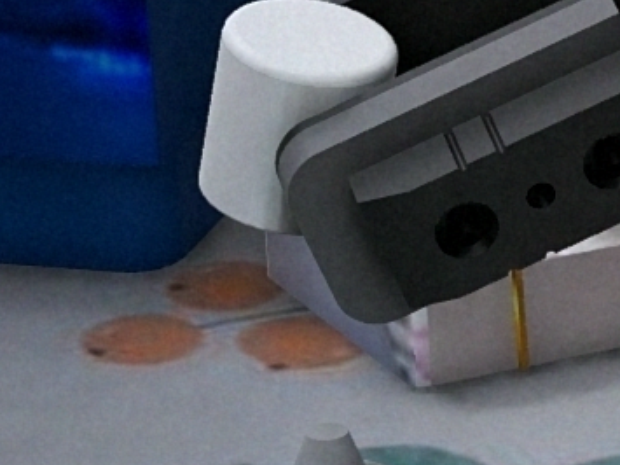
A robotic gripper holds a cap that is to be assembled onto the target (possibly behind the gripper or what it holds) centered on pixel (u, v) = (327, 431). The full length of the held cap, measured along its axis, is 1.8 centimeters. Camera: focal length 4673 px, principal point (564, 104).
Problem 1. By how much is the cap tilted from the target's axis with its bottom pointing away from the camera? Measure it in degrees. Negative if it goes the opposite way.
8
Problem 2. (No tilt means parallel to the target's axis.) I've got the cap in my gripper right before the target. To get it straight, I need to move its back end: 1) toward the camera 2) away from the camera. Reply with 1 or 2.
2
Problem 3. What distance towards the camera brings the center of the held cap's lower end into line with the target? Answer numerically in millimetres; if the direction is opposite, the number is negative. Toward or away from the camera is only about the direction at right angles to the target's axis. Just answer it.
1.7
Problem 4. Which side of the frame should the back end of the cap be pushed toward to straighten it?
Left
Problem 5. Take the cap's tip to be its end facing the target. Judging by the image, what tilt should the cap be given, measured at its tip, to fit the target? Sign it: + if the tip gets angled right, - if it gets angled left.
12°
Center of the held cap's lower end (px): (285, 193)
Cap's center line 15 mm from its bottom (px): (307, 64)
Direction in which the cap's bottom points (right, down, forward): [-0.17, 0.88, 0.45]
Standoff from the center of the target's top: 26.0 mm
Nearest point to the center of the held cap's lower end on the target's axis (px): (312, 197)
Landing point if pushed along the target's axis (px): (300, 426)
